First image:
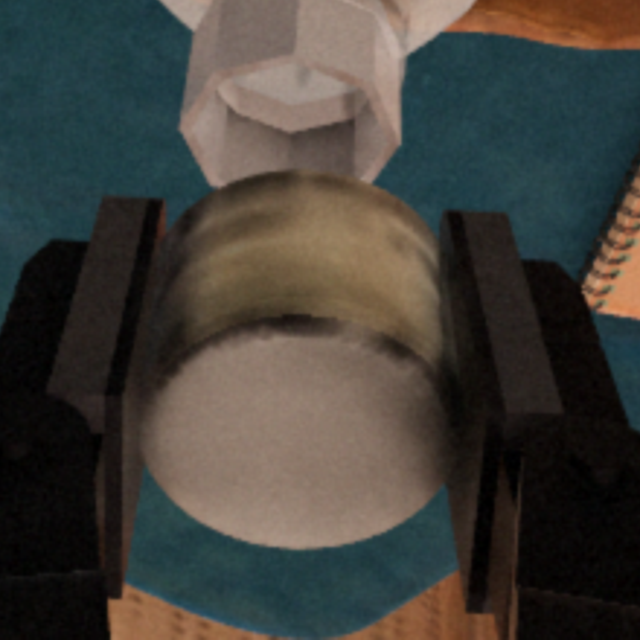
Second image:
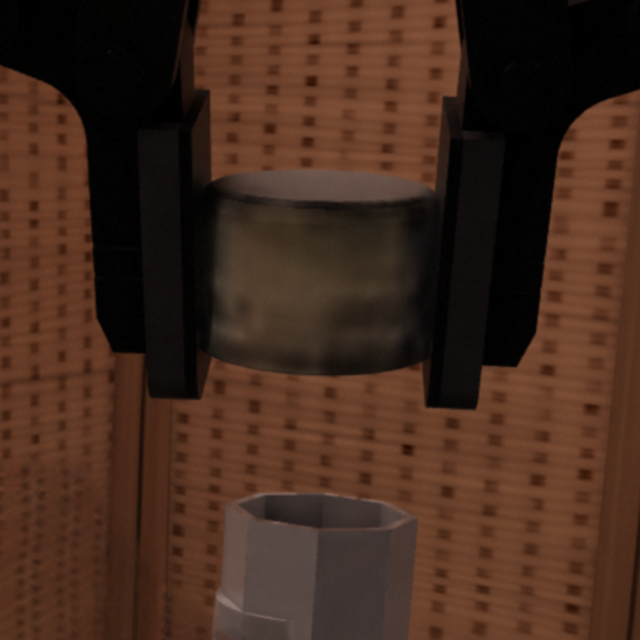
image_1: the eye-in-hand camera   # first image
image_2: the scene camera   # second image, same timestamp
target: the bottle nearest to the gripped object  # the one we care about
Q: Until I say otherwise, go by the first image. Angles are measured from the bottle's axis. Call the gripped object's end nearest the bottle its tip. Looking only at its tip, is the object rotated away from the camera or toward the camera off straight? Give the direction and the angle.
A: Away from the camera, 9.8°
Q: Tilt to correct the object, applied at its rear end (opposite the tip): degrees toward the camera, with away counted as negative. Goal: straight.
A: -9.8°
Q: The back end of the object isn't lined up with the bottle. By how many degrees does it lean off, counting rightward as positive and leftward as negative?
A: +1.6°
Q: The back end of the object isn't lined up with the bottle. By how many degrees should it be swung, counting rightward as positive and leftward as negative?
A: -1.6°
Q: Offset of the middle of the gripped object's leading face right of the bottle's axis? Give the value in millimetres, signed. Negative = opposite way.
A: 2.1
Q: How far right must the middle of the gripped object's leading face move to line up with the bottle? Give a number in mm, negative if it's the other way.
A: -2.1
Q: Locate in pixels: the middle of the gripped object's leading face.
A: (300, 291)
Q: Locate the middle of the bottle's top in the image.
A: (289, 135)
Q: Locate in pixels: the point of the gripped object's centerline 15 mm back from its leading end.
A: (299, 393)
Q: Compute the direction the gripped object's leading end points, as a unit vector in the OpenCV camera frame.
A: [0.02, -0.46, 0.89]
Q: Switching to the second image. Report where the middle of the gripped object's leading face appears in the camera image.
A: (316, 343)
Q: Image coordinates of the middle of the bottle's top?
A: (321, 510)
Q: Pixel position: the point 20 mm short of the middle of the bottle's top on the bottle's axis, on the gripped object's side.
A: (330, 365)
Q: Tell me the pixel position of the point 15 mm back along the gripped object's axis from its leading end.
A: (319, 233)
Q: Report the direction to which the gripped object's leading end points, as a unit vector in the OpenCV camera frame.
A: [-0.03, 0.94, 0.34]
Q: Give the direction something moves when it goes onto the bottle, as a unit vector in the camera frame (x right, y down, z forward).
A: [-0.06, 0.98, 0.17]
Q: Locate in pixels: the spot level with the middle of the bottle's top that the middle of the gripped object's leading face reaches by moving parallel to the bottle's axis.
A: (306, 508)
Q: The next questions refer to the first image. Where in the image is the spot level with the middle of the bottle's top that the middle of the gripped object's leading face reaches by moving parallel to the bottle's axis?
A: (307, 140)
